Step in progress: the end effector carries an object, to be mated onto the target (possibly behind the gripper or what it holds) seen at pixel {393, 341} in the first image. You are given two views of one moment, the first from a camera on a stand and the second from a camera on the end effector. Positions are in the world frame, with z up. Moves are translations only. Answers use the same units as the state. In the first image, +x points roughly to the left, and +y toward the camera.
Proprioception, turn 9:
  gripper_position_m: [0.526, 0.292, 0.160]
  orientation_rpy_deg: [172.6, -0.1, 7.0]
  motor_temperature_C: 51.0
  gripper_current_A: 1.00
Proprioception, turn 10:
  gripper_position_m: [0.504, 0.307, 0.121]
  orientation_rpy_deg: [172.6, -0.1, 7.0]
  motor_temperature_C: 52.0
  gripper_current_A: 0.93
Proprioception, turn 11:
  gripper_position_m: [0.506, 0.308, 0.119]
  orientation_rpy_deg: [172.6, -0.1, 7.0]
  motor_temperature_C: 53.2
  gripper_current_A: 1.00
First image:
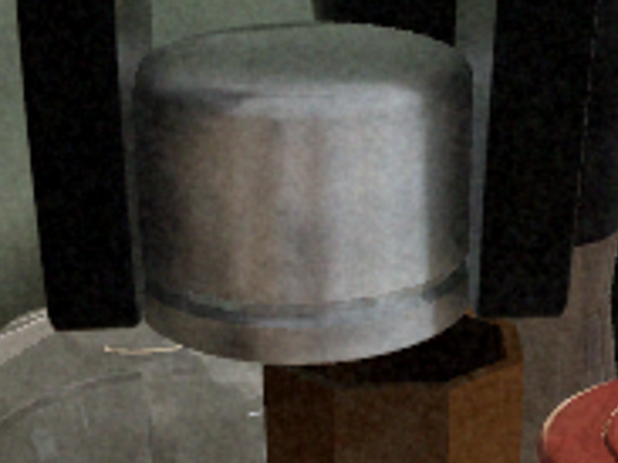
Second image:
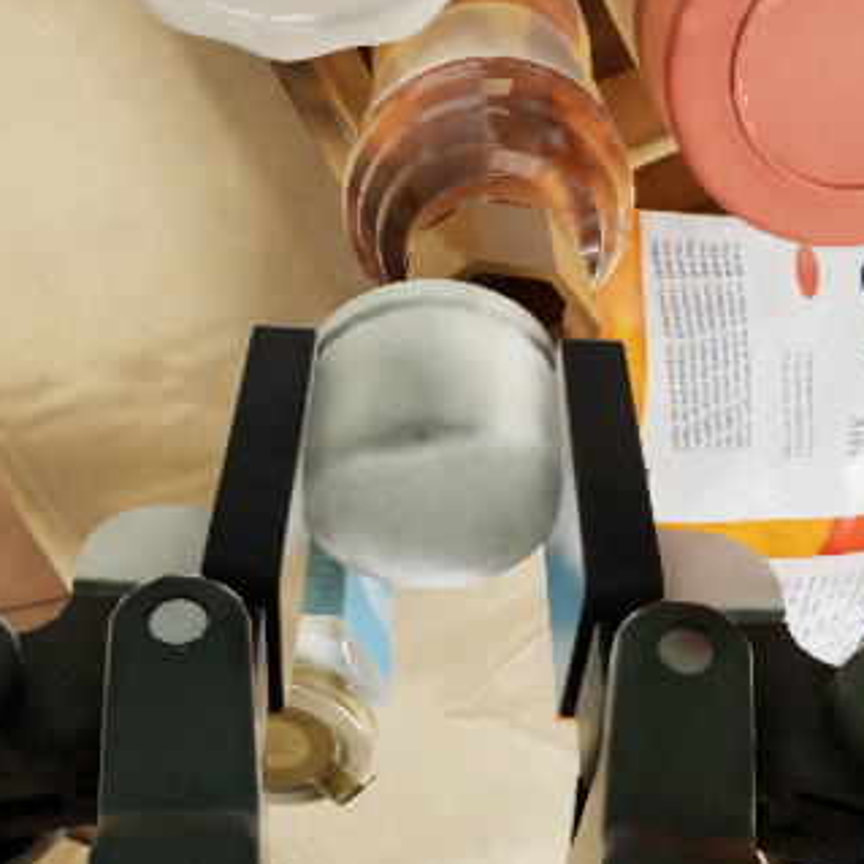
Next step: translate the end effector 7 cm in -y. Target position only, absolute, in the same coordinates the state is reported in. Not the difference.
[0.506, 0.238, 0.119]

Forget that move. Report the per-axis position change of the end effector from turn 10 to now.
[0.002, 0.001, -0.002]

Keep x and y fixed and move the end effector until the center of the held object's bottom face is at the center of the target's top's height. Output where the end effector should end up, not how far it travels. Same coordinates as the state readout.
[0.506, 0.308, 0.113]
